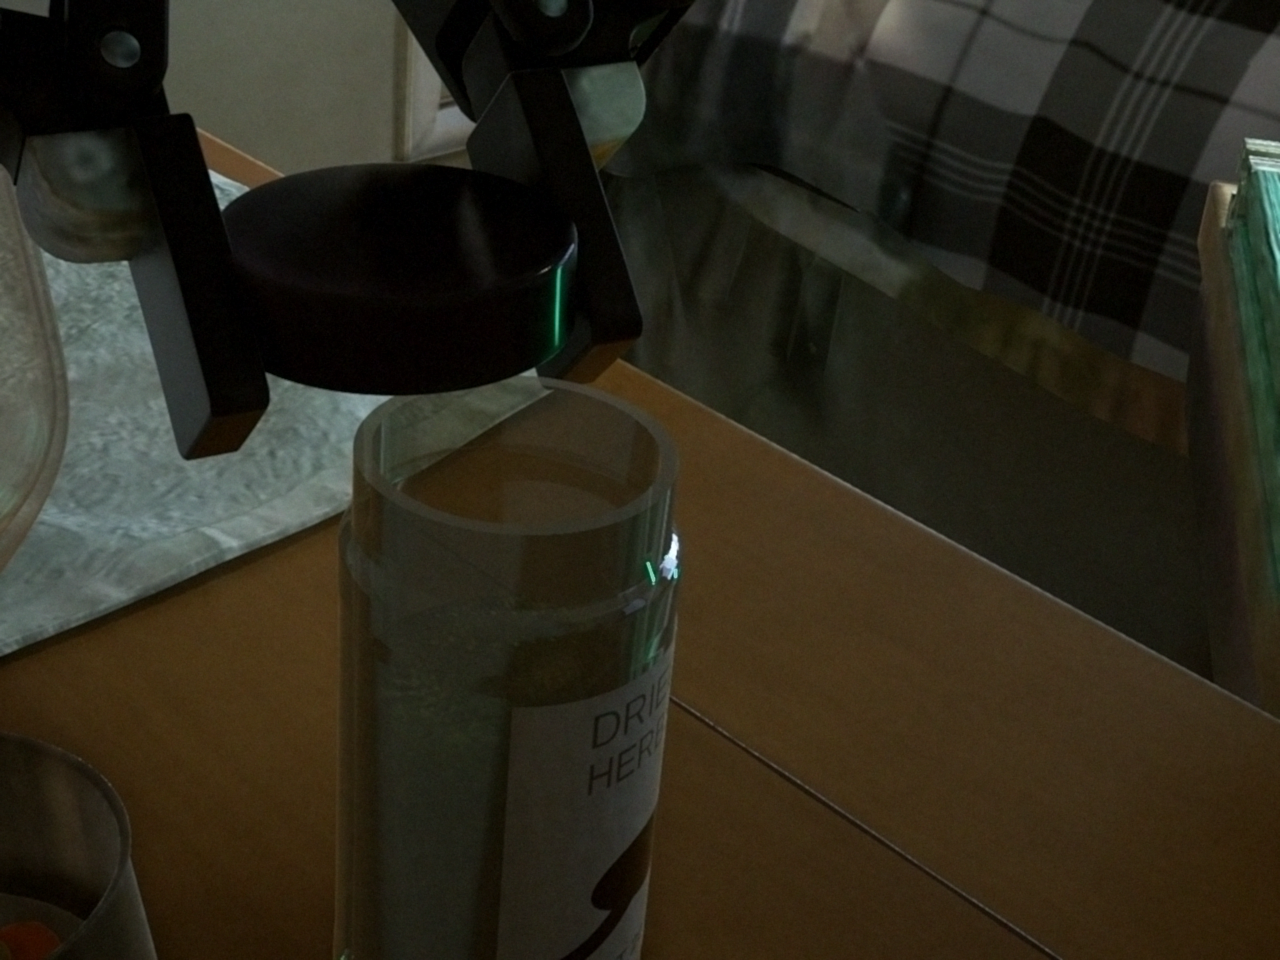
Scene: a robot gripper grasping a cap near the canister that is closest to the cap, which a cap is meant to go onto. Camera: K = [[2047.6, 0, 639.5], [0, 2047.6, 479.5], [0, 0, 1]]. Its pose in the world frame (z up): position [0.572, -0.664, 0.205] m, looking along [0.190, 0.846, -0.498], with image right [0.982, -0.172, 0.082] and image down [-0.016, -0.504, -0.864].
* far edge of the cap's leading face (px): (404, 245)

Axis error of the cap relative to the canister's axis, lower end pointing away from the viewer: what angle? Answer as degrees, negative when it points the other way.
-1
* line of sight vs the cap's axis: 65°

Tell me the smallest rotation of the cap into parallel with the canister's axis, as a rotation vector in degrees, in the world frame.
[1, 2, 0]

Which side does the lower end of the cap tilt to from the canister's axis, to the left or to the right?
right

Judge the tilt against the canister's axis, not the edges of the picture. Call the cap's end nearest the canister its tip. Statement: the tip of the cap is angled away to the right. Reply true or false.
true
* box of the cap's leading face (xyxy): [215, 246, 574, 397]
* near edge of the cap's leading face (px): (388, 397)

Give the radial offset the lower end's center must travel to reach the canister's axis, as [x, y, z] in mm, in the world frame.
[12.8, -21.1, 0.0]

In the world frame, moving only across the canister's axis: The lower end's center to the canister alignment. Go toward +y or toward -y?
-y

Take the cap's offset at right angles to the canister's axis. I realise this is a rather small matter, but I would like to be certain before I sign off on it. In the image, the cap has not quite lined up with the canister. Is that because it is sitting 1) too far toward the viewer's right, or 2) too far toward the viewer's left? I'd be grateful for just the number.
2

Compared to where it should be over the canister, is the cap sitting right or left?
left
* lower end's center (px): (396, 316)

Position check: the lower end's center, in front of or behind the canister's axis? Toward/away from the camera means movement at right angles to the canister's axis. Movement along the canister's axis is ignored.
behind

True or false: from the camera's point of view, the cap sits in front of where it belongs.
False
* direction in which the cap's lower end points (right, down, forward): [-0.05, 0.87, 0.49]
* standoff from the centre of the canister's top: 7 mm
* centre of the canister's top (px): (517, 449)
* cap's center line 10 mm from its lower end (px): (396, 241)
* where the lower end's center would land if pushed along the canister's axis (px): (395, 368)
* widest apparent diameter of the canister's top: 327 px
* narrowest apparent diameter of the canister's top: 160 px
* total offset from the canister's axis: 25 mm
